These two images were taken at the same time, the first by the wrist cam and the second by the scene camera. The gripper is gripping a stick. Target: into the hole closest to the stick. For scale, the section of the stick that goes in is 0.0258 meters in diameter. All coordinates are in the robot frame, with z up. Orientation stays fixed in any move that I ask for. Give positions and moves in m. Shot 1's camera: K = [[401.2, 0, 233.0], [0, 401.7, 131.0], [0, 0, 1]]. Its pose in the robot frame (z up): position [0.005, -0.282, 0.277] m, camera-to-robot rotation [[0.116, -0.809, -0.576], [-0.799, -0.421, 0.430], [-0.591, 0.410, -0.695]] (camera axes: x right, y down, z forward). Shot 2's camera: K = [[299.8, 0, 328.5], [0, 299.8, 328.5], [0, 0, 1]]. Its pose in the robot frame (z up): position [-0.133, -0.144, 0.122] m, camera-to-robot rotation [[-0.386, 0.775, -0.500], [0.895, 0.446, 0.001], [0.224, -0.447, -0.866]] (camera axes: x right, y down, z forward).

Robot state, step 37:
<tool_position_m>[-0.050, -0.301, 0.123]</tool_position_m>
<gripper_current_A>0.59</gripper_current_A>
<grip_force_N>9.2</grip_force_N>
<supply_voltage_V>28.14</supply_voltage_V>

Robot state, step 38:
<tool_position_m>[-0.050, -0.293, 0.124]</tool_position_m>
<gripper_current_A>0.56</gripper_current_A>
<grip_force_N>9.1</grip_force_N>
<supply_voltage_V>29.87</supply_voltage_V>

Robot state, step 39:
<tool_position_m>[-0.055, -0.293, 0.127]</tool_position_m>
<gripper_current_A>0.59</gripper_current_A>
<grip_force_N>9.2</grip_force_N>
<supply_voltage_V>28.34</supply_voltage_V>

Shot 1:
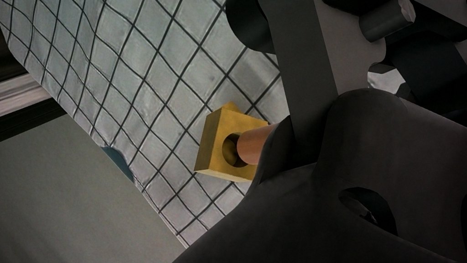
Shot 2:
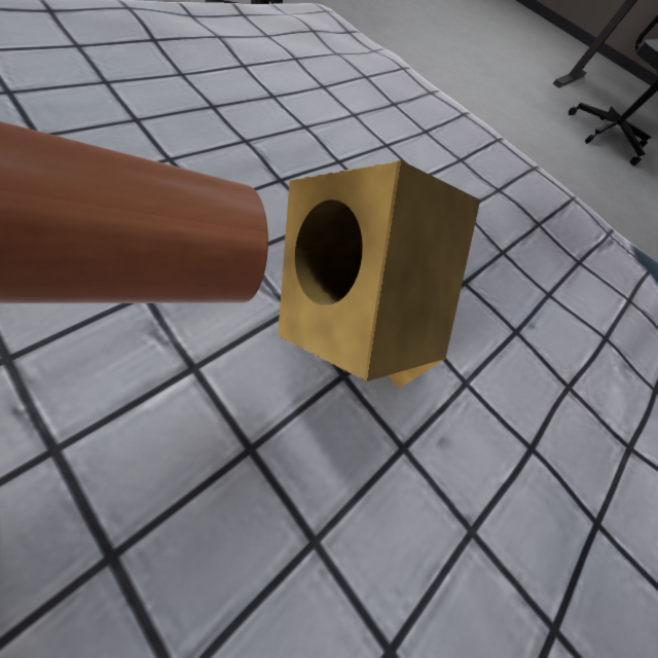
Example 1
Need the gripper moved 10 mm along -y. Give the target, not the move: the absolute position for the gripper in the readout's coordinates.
[-0.055, -0.303, 0.127]
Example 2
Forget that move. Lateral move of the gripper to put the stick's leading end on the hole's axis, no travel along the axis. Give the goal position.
[-0.055, -0.292, 0.128]
